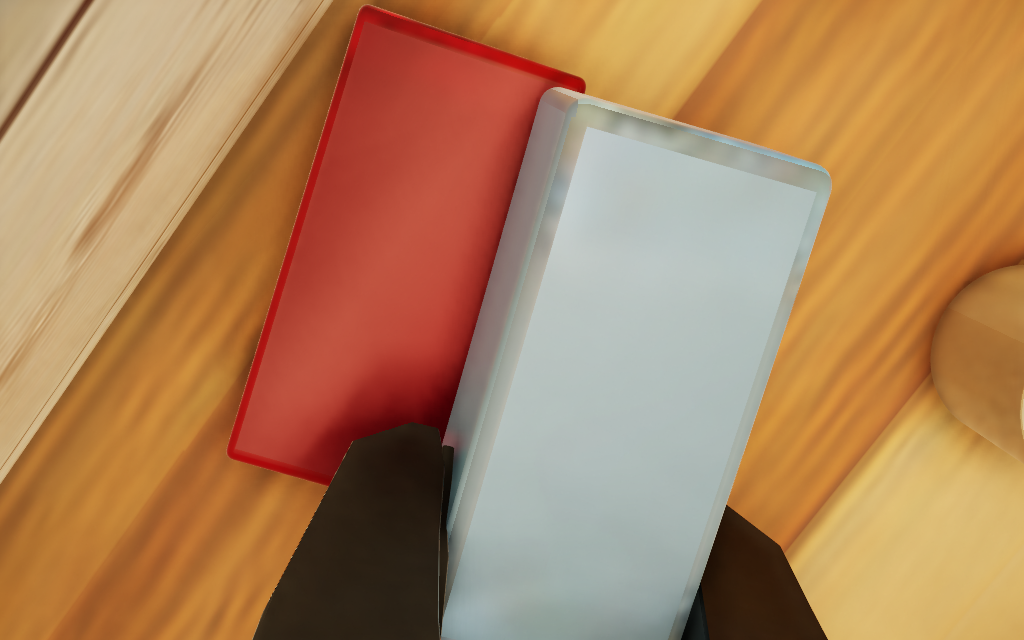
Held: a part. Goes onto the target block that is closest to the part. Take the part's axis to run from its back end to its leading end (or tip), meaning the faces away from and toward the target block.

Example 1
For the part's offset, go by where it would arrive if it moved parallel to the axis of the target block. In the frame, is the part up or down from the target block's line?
It's down from the line in the frame.

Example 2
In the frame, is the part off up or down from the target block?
down

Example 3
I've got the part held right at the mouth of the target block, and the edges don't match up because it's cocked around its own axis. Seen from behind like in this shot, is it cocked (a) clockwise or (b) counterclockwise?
b

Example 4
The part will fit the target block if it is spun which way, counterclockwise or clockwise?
clockwise

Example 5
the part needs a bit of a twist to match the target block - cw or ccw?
cw

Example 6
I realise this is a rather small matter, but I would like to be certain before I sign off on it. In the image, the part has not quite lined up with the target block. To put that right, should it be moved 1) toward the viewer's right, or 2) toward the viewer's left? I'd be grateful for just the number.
2

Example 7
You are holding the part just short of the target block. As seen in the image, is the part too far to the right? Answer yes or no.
Yes

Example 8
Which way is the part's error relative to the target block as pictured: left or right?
Right
